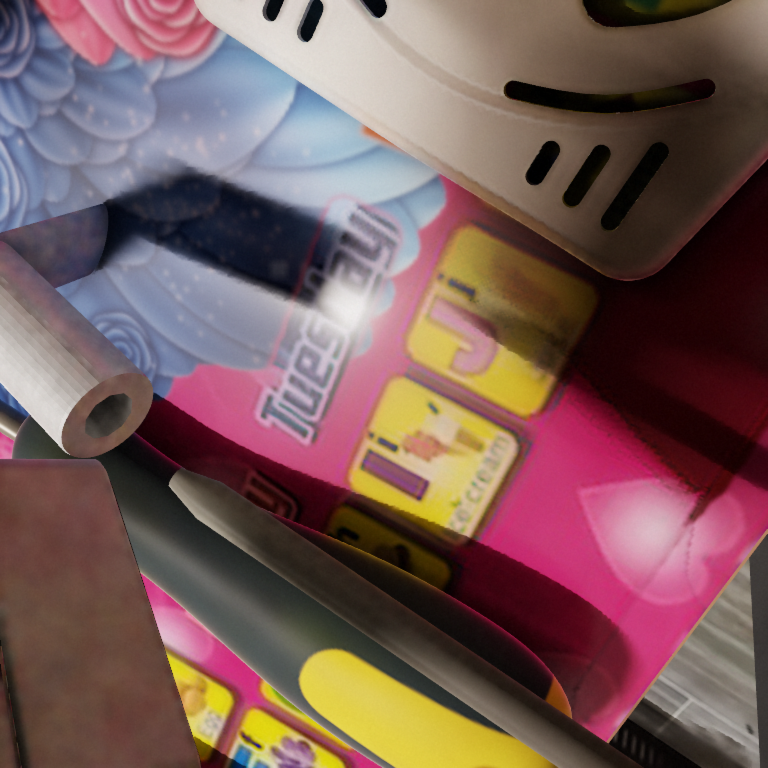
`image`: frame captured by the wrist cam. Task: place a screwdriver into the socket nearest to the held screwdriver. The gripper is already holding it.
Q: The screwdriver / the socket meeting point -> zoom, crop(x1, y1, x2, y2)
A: crop(20, 350, 350, 680)
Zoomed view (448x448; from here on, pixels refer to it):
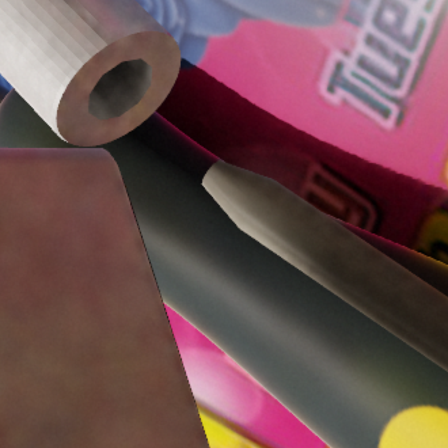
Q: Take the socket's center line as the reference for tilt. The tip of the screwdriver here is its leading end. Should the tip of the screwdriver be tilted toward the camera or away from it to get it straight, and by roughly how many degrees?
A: Away from the camera, 12°
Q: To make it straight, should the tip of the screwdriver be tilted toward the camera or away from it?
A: The tip should be tilted 12° away from the camera.
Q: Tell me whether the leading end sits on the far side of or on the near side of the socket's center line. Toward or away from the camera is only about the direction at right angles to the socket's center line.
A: near side
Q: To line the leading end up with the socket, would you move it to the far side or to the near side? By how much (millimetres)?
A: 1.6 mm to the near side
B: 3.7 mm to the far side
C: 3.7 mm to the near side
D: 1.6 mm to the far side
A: B
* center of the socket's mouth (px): [120, 89]
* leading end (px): [211, 172]
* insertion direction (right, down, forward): [-0.71, -0.58, 0.39]
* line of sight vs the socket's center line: 56°
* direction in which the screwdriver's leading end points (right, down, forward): [-0.83, -0.53, 0.15]
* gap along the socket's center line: 18.0 mm
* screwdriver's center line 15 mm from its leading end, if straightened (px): [303, 265]
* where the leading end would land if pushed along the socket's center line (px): [111, 72]
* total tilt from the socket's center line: 16°
